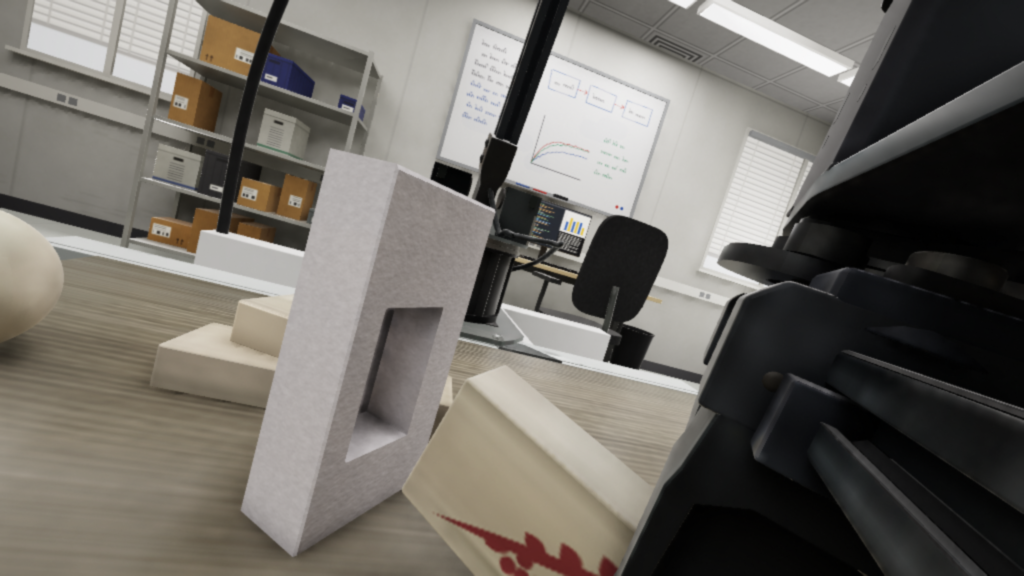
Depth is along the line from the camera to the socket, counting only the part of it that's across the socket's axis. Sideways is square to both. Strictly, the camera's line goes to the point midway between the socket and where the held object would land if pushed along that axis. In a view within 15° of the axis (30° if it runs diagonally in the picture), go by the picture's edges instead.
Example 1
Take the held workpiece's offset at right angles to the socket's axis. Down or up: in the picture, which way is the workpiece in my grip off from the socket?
down

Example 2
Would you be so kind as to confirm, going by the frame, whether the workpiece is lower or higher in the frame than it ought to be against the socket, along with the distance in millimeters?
Lower, 2.9 mm

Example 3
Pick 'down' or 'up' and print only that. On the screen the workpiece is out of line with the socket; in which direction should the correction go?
up

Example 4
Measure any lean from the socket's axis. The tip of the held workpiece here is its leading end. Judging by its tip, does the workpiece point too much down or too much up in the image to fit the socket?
up

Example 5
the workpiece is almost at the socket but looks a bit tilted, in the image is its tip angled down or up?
its tip is angled up.

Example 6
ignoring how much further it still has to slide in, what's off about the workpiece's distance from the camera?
it's too close

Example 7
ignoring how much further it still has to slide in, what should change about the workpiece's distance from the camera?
make it farther
